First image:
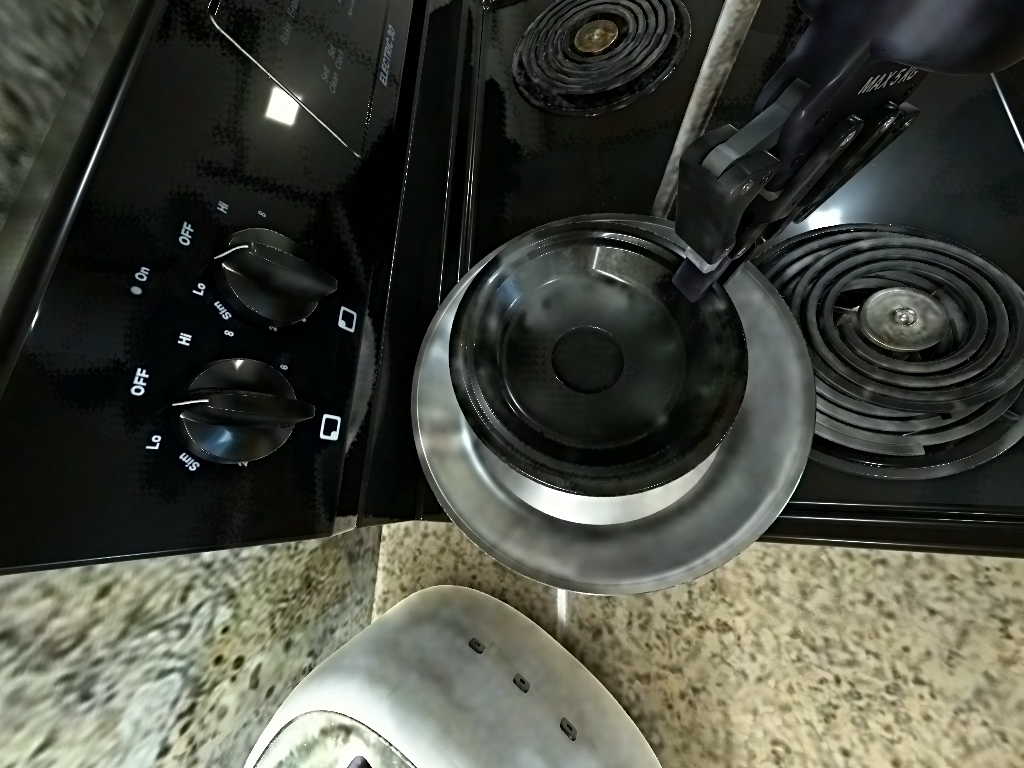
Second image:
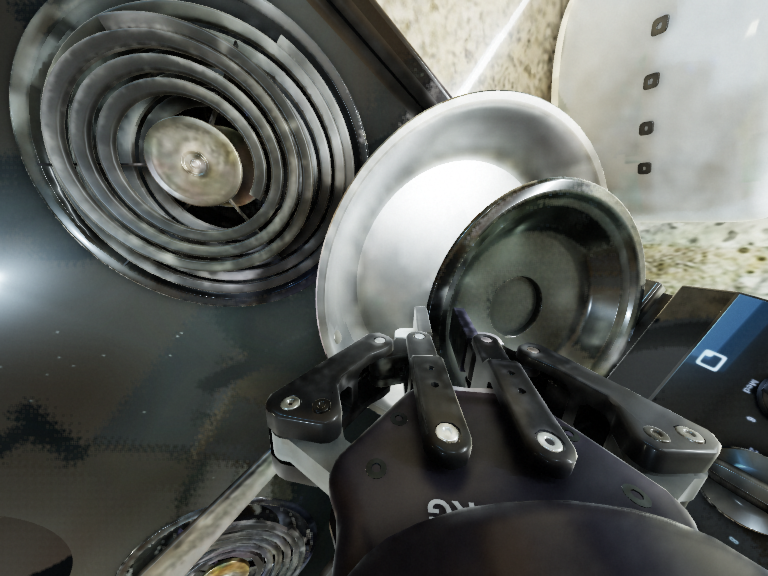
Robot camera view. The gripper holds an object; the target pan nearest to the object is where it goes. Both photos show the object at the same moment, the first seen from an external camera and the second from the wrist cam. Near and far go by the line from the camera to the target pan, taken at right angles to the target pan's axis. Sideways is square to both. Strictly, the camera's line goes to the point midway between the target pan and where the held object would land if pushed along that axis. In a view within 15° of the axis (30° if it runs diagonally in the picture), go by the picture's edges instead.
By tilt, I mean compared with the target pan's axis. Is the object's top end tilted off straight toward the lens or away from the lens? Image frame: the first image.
Toward the lens, 2 degrees.
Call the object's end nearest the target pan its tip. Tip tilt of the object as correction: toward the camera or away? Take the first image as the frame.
As correction, the tip should be tilted 2° toward the camera.
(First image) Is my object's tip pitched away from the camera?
Yes.
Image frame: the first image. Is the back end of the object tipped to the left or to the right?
right
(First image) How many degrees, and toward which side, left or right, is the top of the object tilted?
7 degrees, right
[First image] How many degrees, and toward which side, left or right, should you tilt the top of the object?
7 degrees, left
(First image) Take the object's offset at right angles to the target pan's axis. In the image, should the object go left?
Yes
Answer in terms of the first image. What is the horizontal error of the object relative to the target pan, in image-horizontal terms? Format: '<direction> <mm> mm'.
right 1.9 mm
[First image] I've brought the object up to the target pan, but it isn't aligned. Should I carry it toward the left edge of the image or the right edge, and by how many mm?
The left edge, 1.9 mm
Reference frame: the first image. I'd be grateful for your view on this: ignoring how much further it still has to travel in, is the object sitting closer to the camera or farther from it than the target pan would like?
farther
